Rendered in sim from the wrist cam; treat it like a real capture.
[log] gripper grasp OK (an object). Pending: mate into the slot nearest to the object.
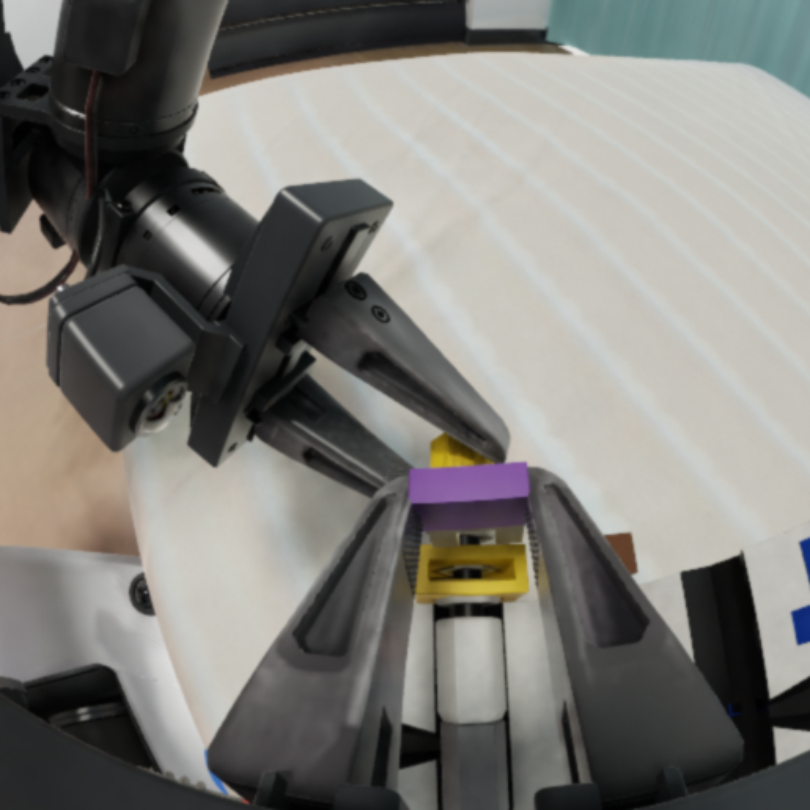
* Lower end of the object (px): (477, 542)
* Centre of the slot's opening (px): (472, 570)
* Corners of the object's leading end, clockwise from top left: (437, 540), (518, 534), (519, 543), (437, 549)
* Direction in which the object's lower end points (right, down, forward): [0.06, 0.69, 0.72]
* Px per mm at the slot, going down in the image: 3.3
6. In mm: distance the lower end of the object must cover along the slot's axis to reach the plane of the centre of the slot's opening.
Hard to tell when looking along the axis: about 0 to 11 mm. A look from the side would help.
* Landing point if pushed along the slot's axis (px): (474, 548)
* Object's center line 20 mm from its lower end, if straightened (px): (488, 522)
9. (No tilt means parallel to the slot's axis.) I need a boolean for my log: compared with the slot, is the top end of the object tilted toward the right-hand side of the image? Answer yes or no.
no
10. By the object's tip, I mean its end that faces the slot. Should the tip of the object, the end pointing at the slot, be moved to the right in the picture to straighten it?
No
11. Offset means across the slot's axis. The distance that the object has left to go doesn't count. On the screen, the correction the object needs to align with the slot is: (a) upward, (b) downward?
(b) downward
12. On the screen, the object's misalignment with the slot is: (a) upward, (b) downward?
(a) upward
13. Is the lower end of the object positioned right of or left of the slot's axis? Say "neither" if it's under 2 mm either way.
neither
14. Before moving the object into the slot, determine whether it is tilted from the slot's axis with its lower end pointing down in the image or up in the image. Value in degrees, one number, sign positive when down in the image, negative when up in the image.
2.3
